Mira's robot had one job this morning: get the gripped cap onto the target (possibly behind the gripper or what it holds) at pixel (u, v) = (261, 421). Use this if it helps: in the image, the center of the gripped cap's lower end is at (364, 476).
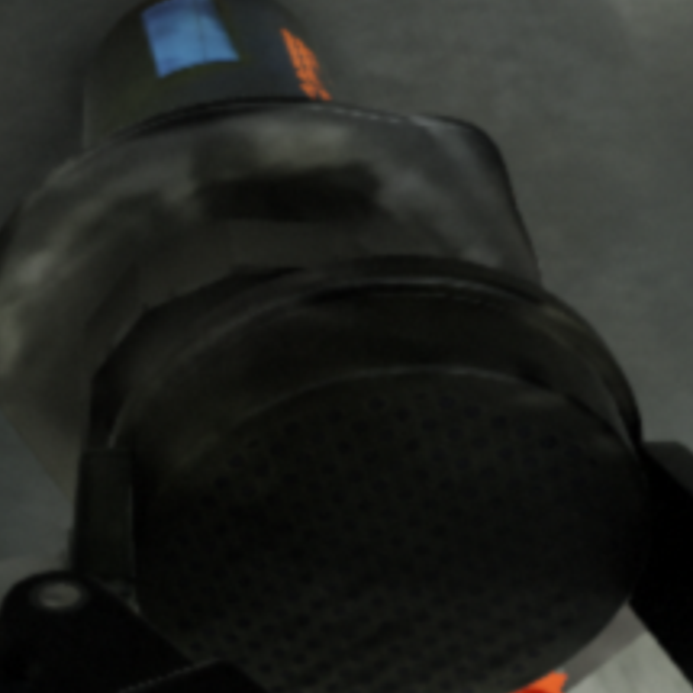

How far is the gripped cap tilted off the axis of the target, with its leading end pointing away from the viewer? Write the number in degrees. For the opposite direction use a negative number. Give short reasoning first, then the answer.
If it were straight, the gripped cap would be seen about 43° from end-on
It's seen about 44° from end-on
Its rear end leans 44 - 43 = 1° away from the viewer, so its leading end points toward the viewer
Answer: -1

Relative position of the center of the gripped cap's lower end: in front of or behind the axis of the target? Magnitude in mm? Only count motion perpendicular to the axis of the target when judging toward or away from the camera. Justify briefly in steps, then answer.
Leading end at (364, 476), target at (261, 421)
Gap along the axis ≈ 30.6 mm
Pushed straight on, it lands at (331, 352)
Its miss has a component of 53.3 px toward the viewer
Scale that way ≈ 4.72 px/mm
Offset = 53.3 / 4.72 = 11.3 mm
Answer: 11.3 mm in front

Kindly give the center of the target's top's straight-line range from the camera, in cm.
20.3 cm

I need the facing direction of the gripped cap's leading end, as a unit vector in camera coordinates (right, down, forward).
[0.00, -0.62, 0.79]
